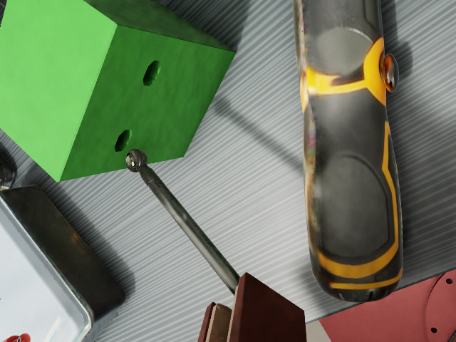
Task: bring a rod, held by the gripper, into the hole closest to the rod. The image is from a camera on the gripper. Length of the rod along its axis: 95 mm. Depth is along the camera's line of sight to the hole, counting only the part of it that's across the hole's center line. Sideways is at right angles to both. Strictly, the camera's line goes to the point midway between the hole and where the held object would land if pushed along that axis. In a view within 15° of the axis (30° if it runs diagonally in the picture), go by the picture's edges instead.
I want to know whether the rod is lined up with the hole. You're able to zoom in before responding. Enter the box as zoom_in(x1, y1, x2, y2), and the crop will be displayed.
zoom_in(90, 90, 230, 230)
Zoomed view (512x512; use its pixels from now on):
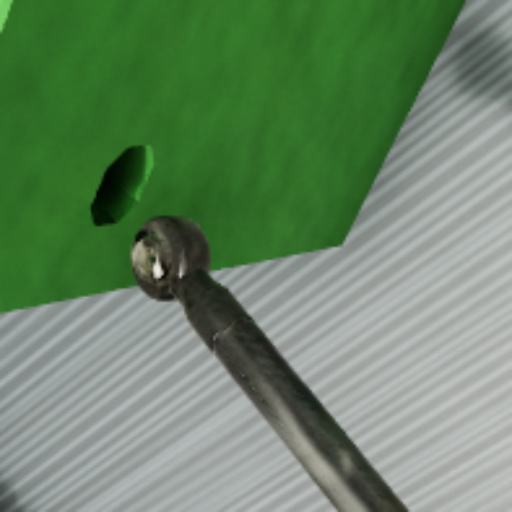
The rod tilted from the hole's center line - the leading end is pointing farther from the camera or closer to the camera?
farther
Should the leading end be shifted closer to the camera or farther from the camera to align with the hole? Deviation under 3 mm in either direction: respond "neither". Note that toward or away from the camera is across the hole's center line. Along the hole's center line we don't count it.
neither
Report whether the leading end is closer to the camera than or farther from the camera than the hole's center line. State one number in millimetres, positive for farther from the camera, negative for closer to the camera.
0.0
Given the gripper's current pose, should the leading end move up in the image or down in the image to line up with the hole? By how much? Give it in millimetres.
up, 2.0 mm
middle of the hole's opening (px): (122, 185)
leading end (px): (147, 230)
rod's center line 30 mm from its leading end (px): (298, 420)
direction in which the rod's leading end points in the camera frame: [-0.62, -0.67, 0.41]
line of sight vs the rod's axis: 55°
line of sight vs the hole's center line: 58°
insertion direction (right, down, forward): [-0.75, -0.58, 0.32]
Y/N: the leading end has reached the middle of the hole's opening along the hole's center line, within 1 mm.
no
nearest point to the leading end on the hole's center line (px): (159, 216)
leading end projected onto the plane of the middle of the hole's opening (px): (110, 199)
